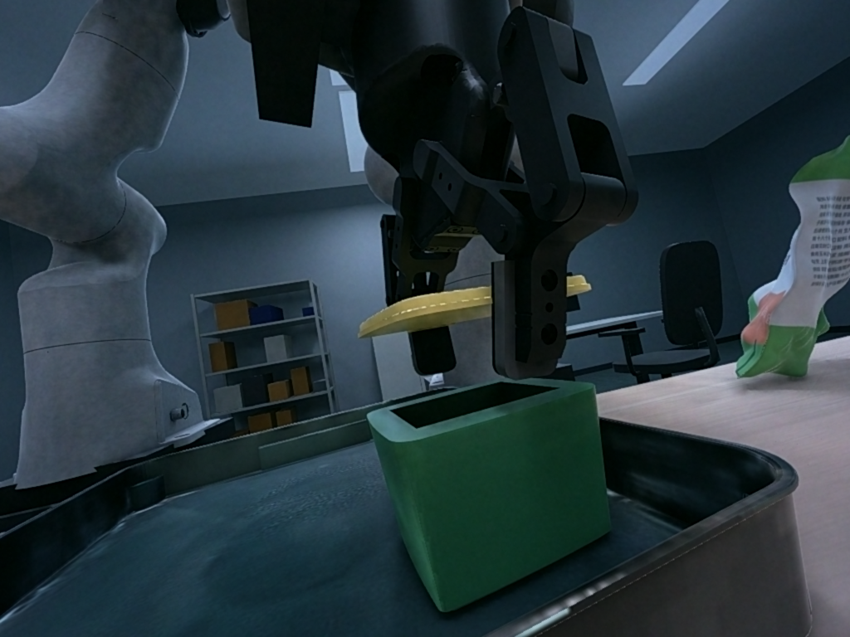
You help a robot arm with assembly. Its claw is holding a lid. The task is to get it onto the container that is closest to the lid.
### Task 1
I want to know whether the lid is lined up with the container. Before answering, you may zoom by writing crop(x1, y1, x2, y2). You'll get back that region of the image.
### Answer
crop(190, 130, 650, 590)
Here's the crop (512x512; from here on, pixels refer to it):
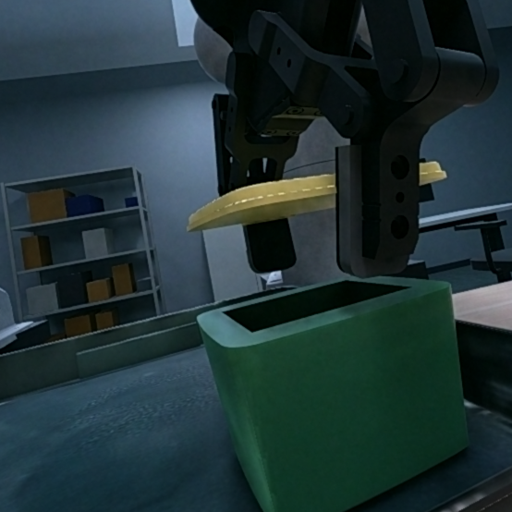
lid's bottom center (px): (307, 209)
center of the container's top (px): (310, 300)
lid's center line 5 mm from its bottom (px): (304, 197)
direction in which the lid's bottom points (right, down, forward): [0.19, 0.98, -0.08]
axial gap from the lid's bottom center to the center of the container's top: 34.7 mm
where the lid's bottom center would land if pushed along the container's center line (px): (324, 296)
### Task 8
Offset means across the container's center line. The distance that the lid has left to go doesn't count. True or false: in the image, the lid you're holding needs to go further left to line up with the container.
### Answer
True
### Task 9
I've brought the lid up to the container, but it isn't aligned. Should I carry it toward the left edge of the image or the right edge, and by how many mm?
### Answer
The left edge, 5.5 mm
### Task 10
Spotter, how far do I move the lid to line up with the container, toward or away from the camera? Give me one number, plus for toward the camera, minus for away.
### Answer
+4.1 mm
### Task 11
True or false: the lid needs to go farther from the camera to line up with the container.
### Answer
False
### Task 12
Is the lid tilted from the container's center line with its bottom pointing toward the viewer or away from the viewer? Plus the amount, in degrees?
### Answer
0°
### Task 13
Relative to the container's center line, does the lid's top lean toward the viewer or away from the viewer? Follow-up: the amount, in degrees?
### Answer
0°
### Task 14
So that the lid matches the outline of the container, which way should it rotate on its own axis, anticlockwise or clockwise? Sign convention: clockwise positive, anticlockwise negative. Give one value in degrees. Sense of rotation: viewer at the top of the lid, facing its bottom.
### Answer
8
